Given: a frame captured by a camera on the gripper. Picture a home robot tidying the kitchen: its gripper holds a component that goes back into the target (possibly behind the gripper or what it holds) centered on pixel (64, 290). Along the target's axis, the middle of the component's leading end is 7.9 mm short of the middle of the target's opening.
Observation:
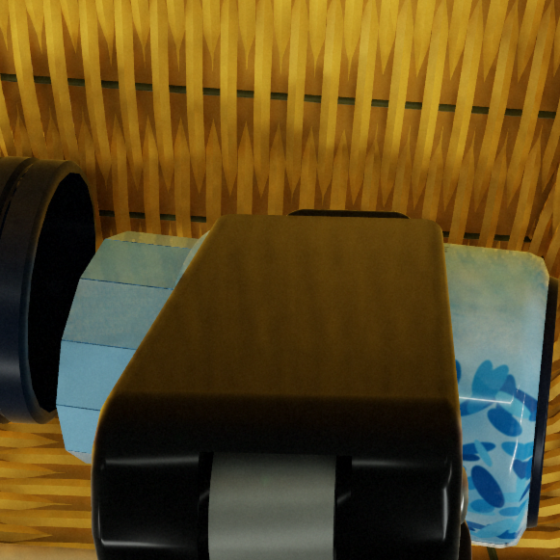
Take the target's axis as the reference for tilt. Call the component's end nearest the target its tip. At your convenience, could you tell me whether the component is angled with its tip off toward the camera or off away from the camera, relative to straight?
Away

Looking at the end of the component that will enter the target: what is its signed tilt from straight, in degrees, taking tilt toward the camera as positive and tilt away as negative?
-9°
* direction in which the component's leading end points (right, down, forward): [-0.99, -0.09, 0.14]
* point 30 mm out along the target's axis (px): (236, 298)
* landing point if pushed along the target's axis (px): (62, 342)
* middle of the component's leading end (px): (107, 344)

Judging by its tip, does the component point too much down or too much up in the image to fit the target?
up

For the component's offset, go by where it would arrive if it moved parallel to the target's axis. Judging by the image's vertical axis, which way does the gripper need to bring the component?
Up

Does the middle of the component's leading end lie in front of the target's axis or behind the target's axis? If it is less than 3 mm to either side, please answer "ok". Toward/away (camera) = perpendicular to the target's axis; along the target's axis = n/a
ok

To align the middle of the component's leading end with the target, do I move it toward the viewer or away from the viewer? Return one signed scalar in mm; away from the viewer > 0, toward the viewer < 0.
-2.0
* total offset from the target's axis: 9.1 mm
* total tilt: 9°
